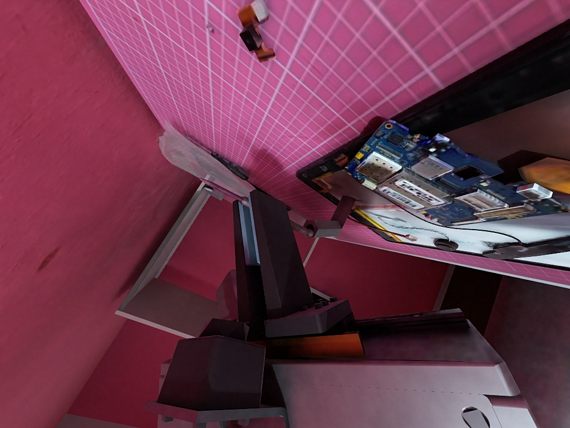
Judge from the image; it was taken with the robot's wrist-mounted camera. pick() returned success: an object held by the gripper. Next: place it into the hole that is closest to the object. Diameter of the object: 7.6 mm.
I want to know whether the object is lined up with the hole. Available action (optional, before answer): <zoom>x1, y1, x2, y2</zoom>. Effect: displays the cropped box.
<zoom>260, 180, 360, 280</zoom>
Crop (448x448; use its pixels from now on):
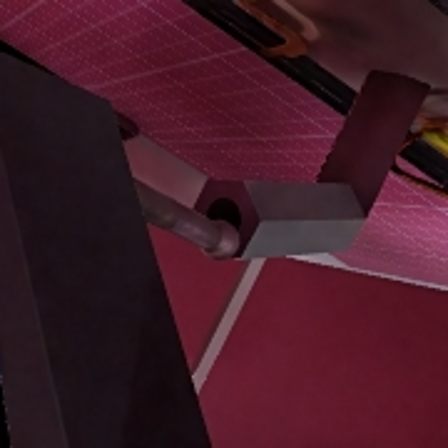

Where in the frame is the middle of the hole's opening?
[223, 218]

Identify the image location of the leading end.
[224, 242]

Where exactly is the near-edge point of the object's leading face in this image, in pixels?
[241, 242]

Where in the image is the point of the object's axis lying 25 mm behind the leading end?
[158, 209]

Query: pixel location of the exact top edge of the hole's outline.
[222, 197]

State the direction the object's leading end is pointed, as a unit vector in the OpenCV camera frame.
[0.57, 0.31, 0.76]

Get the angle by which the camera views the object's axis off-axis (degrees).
31.3°

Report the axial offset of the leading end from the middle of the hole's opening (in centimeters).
0.28 cm

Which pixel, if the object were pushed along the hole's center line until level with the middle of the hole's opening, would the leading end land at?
[232, 242]

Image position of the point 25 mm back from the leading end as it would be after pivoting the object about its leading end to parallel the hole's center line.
[142, 246]

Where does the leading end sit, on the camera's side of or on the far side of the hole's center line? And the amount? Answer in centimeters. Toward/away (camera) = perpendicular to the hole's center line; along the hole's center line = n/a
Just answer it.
Camera's side, 0.18 cm

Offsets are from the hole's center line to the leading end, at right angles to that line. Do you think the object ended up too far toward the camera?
Yes

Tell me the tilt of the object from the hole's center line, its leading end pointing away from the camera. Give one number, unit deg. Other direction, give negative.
7.5

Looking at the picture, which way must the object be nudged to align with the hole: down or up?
Up

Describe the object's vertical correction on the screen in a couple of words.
Move it up

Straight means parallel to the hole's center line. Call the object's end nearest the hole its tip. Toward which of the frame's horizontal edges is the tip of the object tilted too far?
Toward the bottom edge

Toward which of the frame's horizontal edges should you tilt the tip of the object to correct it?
Toward the top edge

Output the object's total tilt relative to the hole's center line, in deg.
16.9°
